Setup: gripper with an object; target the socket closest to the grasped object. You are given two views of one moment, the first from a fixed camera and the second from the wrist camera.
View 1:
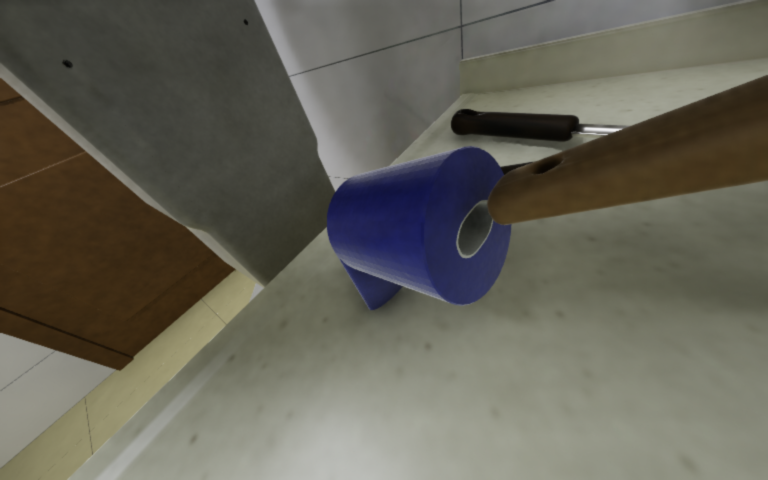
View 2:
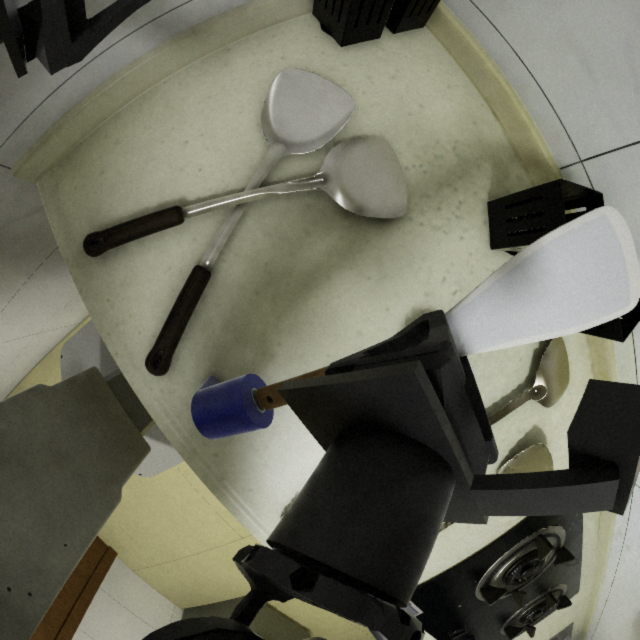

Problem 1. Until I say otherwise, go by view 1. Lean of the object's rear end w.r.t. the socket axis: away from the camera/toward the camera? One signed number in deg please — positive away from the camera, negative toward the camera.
-3

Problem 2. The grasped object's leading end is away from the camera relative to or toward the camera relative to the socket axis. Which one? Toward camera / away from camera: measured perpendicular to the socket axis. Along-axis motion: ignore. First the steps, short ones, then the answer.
View 1: leading end at (495, 200), socket at (476, 228)
View 2: leading end at (260, 400), socket at (258, 400)
Let g be the gap along the axis, d the offset away from view 1's camera, and s the offset downward in view 1
s ≈ -8.8 mm
In view 1 it looks 4.6 mm out along the axis: 0.86 g + 0.5 d + 0.03 s = 4.6
In view 2 it looks 0.3 mm across the axis (down is positive): -0.96 d + 0.29 s = 0.3
Solving: g = 7.4 mm, d = -3.0 mm
Answer: toward

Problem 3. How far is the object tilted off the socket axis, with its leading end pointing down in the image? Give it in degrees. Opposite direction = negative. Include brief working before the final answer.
Leading end at (495, 200)
30 mm back along its center line: (648, 158)
If it were straight, that would be at (650, 192)
The difference has a component of 34.4 px up in the image
At about 5.43 px/mm, that's 34.4 / 5.43 = 6.3 mm
Its rear end leans asin(6.3 / 30) = 12° that way, so its leading end points down in the image
Answer: +12

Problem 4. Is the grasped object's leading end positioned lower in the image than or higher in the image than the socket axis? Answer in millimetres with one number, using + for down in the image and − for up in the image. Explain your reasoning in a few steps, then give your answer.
Leading end at (495, 200), socket at (476, 228)
Gap along the axis ≈ 7.3 mm
Pushed straight in, it lands at (473, 201)
Its miss has a component of 27.2 px up in the image
Scale that way ≈ 3.1 px/mm
Offset = 27.2 / 3.1 = 8.8 mm
Answer: -8.8

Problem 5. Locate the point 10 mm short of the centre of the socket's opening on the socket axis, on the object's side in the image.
(507, 230)

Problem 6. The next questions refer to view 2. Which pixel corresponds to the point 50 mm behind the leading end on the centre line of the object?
(305, 386)

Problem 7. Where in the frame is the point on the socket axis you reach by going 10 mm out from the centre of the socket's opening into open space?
(267, 397)

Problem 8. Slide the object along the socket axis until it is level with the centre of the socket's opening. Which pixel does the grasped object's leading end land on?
(253, 402)
